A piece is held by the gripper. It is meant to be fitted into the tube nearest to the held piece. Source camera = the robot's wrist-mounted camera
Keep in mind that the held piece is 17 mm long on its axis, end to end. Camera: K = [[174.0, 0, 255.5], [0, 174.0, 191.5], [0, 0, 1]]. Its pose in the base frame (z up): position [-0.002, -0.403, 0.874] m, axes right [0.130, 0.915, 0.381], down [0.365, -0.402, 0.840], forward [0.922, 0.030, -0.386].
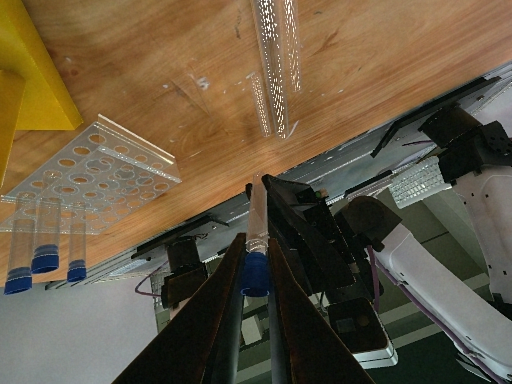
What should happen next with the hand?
Tilt the piece's tail end 8.6 degrees toward the camera, pivoting on its leading end. Move the piece 2.1 mm toward the camera. Then push it straight in.

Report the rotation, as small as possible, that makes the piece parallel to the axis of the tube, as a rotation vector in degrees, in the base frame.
[-1, -8, -3]

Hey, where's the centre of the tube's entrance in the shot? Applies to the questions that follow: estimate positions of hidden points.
[256, 247]

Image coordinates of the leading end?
[256, 256]

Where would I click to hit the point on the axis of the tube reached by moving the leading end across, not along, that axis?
[256, 253]

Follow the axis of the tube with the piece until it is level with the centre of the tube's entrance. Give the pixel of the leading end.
[256, 249]
